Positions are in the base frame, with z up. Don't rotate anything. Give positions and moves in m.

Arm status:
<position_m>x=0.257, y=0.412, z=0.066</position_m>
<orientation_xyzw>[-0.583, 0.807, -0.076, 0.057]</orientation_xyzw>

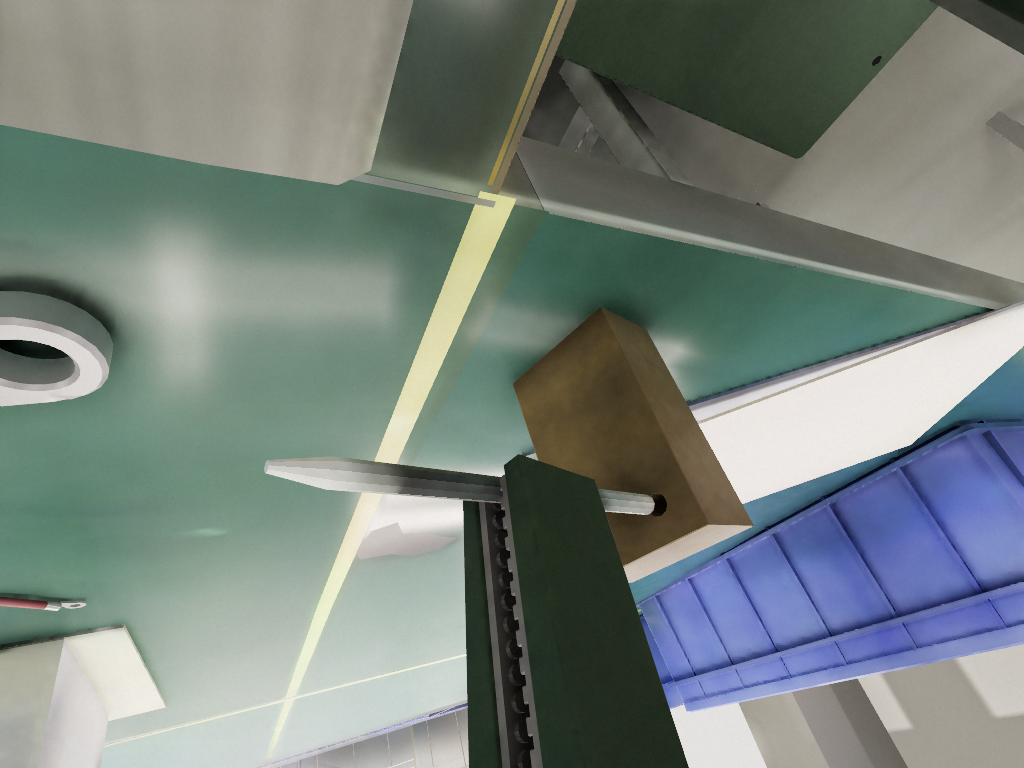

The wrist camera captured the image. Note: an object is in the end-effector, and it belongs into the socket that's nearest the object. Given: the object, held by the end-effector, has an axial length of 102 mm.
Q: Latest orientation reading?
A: [-0.583, 0.807, -0.076, 0.057]
